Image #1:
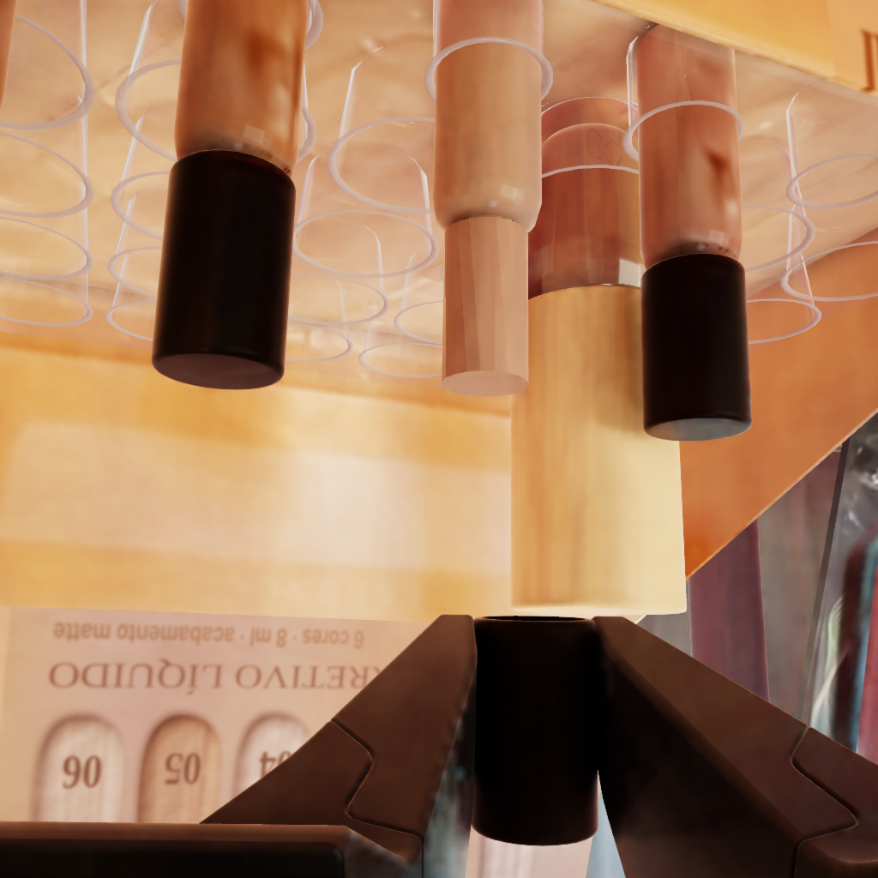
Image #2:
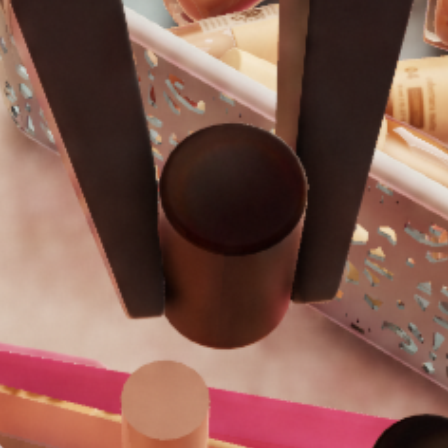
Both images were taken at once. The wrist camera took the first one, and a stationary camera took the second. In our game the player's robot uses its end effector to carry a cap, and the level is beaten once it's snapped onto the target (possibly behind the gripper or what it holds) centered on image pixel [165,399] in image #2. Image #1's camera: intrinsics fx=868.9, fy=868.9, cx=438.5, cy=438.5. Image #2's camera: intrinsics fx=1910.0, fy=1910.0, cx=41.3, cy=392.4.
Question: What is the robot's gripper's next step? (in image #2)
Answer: Tilt the cap's back end 5° away from the camera, pivoting on its leading end. Shift the cap 6.3 mm left. Then push it straight on.
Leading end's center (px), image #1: [533, 618]
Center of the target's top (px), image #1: [484, 384]
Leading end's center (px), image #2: [223, 290]
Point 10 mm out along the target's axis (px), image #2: [165, 362]
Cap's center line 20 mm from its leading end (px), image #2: [233, 206]
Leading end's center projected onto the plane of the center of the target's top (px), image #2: [216, 404]
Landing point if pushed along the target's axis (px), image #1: [532, 388]

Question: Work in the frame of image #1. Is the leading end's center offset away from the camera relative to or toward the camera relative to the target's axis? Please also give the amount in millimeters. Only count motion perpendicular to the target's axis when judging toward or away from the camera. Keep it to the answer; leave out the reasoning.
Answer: Away, 1.8 mm

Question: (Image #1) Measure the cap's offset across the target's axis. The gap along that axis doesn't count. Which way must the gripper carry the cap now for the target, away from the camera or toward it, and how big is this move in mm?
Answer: Toward the camera, 1.8 mm.

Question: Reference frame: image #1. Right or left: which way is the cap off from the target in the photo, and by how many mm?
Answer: Right, 6.1 mm
